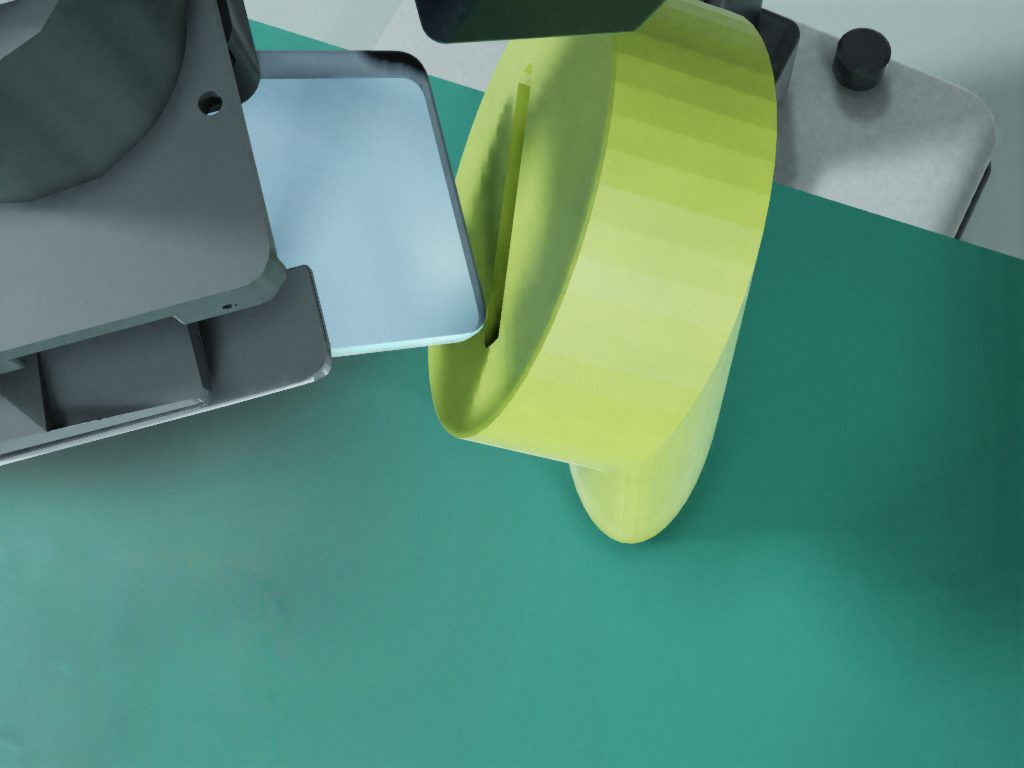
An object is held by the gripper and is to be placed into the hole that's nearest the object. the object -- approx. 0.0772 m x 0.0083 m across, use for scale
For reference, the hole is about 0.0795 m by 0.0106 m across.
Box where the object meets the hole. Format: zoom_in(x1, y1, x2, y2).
zoom_in(120, 0, 650, 530)
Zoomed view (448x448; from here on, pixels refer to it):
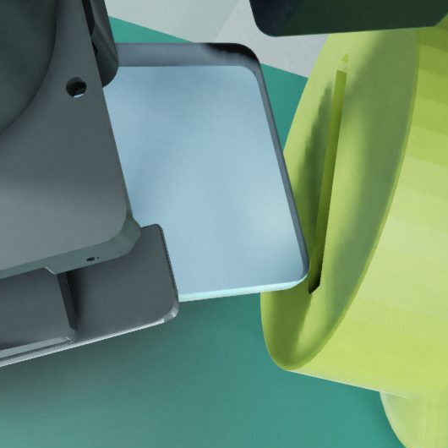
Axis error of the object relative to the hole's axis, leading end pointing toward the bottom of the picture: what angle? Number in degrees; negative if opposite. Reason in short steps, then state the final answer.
Leading end at [281, 162]
30 mm back along its center line: [192, 167]
If it were straight, that would be at [186, 135]
The difference has a component of 28.7 px toward the bottom of the picture
At about 3.45 px/mm, that's 28.7 / 3.45 = 8.3 mm
Its rear end leans asin(8.3 / 30) = 16° that way, so its leading end points toward the top of the picture
So: -16
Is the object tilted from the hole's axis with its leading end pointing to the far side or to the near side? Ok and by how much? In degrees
18 degrees to the far side
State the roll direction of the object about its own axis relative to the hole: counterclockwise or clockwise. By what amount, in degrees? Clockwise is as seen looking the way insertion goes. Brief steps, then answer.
Across its leading end, its midline runs from [254, 55] to [309, 273]
Matched to the hole, that would run from [255, 54] to [308, 273]
So it's rolled about 1° counterclockwise
So: 1 degree counterclockwise
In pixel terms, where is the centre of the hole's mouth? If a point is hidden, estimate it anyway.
[329, 170]
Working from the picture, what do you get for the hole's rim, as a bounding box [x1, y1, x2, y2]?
[308, 54, 348, 292]
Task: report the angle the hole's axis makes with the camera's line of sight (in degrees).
74
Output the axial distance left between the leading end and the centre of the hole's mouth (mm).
14.8
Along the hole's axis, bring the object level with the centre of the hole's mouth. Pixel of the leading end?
[327, 175]
